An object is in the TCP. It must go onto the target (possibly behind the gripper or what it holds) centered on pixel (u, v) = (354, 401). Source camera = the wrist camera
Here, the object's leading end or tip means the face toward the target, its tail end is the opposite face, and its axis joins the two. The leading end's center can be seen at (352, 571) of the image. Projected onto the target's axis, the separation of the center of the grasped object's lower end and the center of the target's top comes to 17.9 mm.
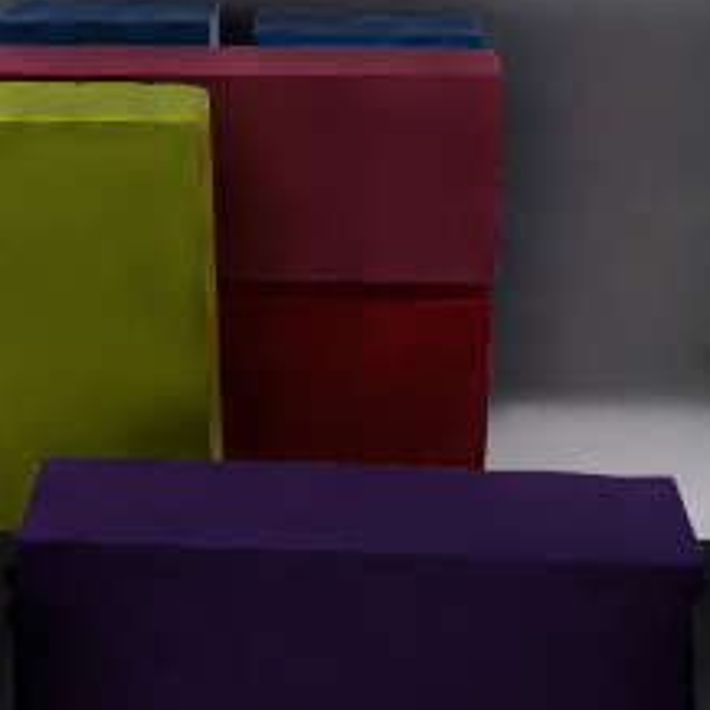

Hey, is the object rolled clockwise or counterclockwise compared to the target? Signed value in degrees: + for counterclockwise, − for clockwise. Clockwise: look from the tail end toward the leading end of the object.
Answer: -1
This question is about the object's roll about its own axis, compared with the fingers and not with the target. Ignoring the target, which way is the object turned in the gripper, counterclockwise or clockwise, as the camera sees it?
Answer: It's turned clockwise in the gripper.
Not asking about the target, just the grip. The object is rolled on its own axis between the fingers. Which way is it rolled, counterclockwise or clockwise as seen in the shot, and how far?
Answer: Clockwise, 2°
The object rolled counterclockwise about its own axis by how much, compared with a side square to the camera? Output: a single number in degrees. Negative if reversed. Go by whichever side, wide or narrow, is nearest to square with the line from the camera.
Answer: -1
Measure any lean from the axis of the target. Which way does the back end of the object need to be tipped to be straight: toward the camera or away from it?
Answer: The back end needs to be tipped toward the camera.
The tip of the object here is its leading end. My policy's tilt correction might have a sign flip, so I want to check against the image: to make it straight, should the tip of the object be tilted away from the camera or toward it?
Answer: The tip should be tilted away from the camera.
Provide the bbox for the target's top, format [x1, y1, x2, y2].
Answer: [215, 297, 494, 501]
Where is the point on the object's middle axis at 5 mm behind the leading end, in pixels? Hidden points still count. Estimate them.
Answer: (352, 639)
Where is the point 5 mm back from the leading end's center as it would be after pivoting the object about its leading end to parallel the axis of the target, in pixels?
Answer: (352, 634)
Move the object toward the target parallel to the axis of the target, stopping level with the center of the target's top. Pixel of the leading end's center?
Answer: (352, 398)
